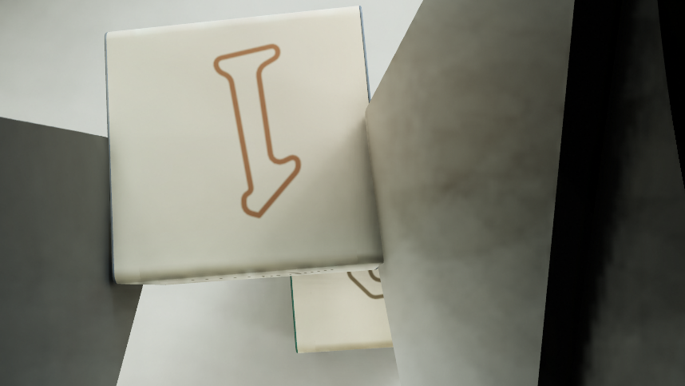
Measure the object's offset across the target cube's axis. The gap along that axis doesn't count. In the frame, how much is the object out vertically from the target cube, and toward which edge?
10.3 mm, toward the top edge

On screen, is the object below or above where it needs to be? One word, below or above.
above

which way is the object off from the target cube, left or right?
left
